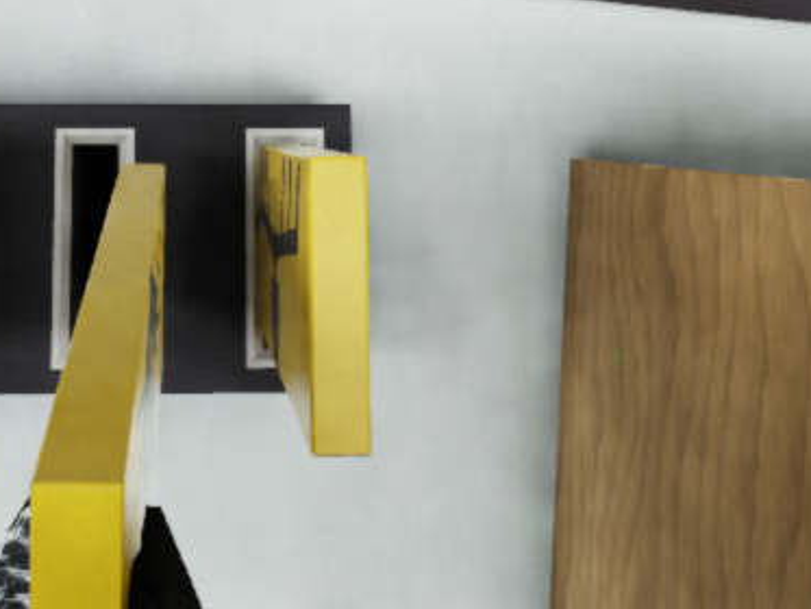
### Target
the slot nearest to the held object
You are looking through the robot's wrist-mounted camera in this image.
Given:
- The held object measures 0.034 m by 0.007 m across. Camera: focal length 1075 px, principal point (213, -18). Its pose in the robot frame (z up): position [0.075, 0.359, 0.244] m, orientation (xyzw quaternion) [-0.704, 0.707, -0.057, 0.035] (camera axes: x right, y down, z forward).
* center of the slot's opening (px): (93, 246)
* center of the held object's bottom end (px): (141, 267)
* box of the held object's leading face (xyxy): [119, 163, 164, 369]
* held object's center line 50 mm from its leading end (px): (117, 422)
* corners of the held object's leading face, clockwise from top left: (120, 163), (164, 163), (162, 369), (119, 369)
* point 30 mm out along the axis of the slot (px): (77, 270)
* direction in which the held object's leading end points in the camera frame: [-0.01, -0.09, 1.00]
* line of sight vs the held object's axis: 20.2°
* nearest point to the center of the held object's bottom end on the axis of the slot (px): (85, 259)
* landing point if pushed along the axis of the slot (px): (145, 254)
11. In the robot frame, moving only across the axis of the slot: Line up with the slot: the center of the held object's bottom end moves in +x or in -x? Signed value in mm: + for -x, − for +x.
-1.4
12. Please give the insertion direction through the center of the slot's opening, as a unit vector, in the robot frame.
[0.00, 0.00, -1.00]
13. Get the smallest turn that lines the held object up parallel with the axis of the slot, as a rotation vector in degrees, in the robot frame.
[1, 13, 0]
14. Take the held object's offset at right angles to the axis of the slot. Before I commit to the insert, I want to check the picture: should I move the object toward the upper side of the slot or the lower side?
Move it toward the upper side in the picture.
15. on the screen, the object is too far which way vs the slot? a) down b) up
a
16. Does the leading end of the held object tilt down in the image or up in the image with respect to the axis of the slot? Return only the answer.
up
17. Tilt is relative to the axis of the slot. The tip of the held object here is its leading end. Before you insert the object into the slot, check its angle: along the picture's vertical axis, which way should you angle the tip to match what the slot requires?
Down
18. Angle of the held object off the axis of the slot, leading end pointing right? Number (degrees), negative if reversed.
1.1
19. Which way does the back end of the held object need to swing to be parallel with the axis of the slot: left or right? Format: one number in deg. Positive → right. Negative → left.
1.1
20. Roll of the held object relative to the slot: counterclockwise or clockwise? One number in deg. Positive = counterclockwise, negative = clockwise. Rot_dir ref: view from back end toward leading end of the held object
-1.0
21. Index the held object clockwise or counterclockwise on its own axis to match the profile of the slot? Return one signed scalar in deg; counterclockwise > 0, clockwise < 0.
1.0
